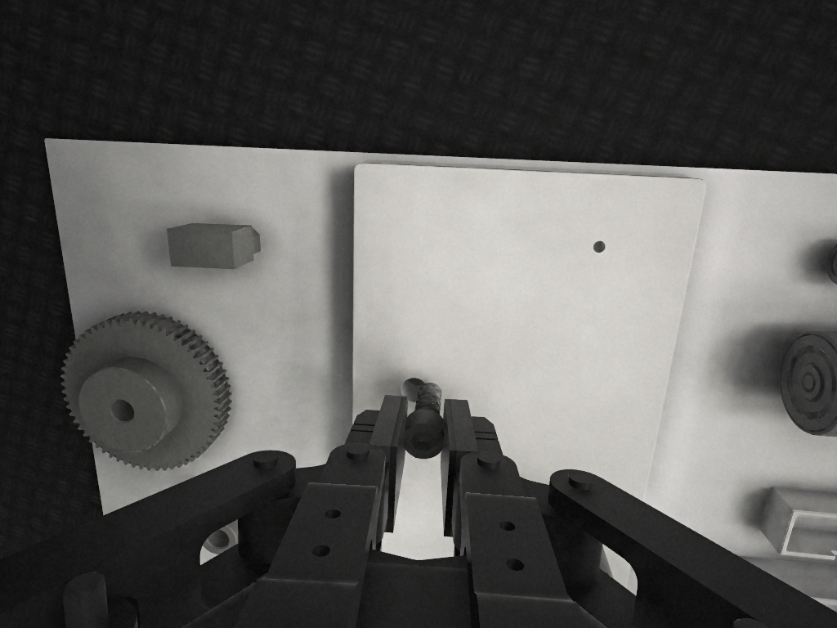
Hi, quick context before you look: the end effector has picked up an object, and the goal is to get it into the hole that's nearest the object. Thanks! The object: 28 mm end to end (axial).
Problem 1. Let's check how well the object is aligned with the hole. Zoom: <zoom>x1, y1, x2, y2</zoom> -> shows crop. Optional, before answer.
<zoom>370, 350, 470, 450</zoom>
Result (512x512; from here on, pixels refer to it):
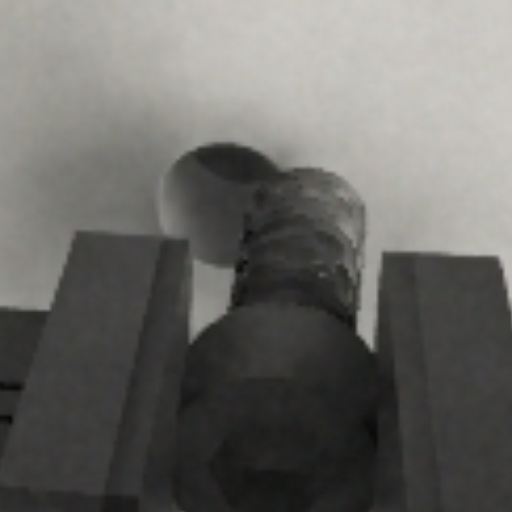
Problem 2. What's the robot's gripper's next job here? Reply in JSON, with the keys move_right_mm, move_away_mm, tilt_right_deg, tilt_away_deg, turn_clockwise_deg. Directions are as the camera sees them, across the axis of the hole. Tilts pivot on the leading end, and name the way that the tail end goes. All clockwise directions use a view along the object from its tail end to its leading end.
{"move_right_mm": -5.4, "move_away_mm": 2.3, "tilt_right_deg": -1, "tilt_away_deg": -5, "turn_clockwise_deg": 0}
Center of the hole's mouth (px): [225, 206]
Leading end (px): [306, 218]
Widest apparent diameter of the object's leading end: 122 px
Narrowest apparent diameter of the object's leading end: 105 px
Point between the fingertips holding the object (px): [274, 452]
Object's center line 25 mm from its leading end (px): [275, 440]
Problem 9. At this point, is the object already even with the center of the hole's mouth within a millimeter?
No
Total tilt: 5°
